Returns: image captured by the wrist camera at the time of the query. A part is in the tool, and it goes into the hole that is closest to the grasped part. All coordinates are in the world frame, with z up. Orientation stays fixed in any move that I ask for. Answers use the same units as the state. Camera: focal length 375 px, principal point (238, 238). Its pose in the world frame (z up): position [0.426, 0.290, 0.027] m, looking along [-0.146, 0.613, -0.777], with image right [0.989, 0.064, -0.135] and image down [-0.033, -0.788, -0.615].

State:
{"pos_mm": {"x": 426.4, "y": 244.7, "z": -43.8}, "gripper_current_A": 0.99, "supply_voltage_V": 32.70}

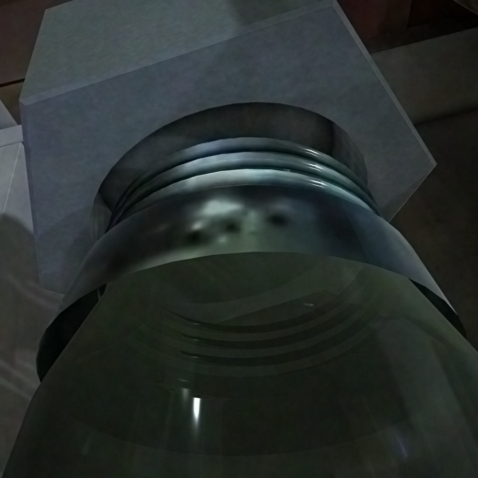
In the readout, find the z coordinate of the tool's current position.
-43.8 mm
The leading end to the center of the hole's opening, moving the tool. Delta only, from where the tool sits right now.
{"x": -2.8, "y": 8.7, "z": -0.6}
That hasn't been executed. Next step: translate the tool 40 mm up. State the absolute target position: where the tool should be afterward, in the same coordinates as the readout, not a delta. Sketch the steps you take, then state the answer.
Now at {"x": 426.4, "y": 244.7, "z": -43.8}
Move by {"x": 0.0, "y": 0.0, "z": 40.0}
x: 426.4 + 0.0 = 426.4
y: 244.7 + 0.0 = 244.7
z: -43.8 + 40.0 = -3.8
Answer: {"x": 426.4, "y": 244.7, "z": -3.8}
